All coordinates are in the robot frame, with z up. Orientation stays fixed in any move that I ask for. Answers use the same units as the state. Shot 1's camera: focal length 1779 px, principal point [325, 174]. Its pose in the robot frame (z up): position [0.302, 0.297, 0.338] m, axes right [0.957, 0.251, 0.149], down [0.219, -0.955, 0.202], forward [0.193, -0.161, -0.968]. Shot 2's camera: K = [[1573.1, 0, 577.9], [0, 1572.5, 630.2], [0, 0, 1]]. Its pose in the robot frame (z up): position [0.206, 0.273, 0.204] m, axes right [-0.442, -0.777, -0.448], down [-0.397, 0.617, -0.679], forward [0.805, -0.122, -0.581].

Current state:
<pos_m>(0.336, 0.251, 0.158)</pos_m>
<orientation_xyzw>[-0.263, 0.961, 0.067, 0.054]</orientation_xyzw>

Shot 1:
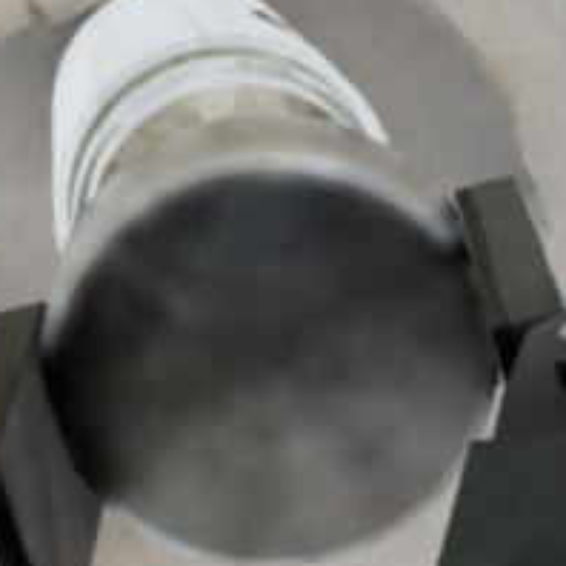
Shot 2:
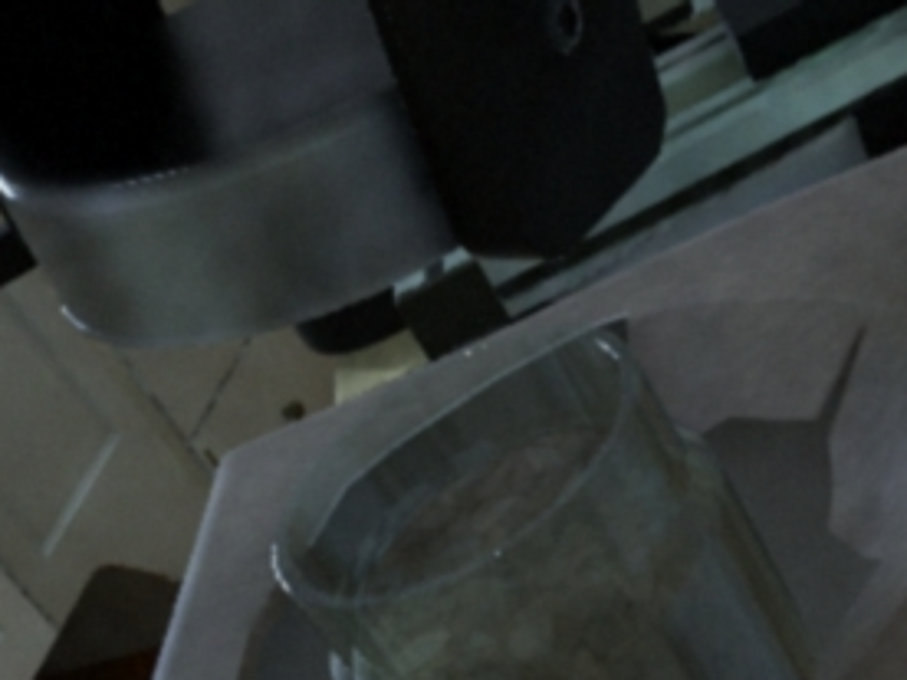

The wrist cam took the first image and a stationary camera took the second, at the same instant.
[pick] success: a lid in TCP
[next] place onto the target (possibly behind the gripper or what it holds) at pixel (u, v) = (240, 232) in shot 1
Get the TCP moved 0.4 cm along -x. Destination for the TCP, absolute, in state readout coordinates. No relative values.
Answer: (0.332, 0.251, 0.158)
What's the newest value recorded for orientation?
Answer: [-0.263, 0.961, 0.067, 0.054]
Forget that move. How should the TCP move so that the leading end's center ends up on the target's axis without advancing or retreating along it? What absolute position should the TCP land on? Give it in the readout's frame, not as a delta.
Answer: (0.335, 0.254, 0.158)
